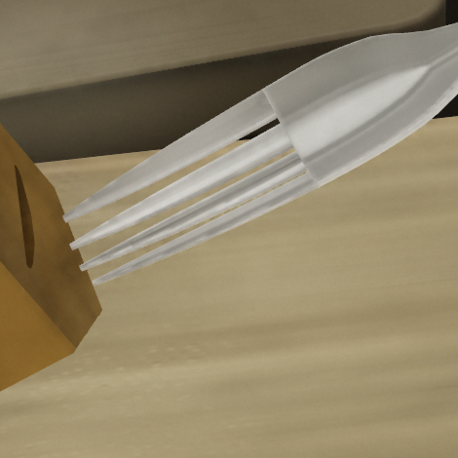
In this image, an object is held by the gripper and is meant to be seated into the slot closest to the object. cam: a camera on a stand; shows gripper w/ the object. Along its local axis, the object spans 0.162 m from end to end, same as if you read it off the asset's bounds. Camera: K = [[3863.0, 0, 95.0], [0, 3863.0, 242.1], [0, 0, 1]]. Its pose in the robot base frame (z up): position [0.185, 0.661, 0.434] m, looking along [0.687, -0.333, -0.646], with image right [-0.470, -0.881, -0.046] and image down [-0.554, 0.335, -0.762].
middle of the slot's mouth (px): (26, 221)
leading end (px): (74, 256)
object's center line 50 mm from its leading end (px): (379, 95)
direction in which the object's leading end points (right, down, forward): [-0.88, 0.46, 0.05]
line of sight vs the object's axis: 87°
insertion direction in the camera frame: [-0.85, 0.45, 0.28]
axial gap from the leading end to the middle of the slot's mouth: 4.5 mm
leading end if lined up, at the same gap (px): (52, 207)
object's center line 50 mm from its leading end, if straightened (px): (372, 96)
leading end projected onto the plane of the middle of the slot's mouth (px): (48, 269)
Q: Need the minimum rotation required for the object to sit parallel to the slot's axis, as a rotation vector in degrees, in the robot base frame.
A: [-9, -1, -9]
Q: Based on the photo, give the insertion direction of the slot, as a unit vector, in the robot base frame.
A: [0.34, 0.81, -0.48]
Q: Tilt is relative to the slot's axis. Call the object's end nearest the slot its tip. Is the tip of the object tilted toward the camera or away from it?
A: toward
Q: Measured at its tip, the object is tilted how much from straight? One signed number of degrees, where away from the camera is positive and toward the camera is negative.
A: -13°
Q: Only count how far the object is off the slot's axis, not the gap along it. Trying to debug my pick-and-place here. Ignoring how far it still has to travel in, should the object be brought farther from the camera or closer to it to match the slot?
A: Farther
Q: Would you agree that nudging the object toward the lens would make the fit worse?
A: Yes
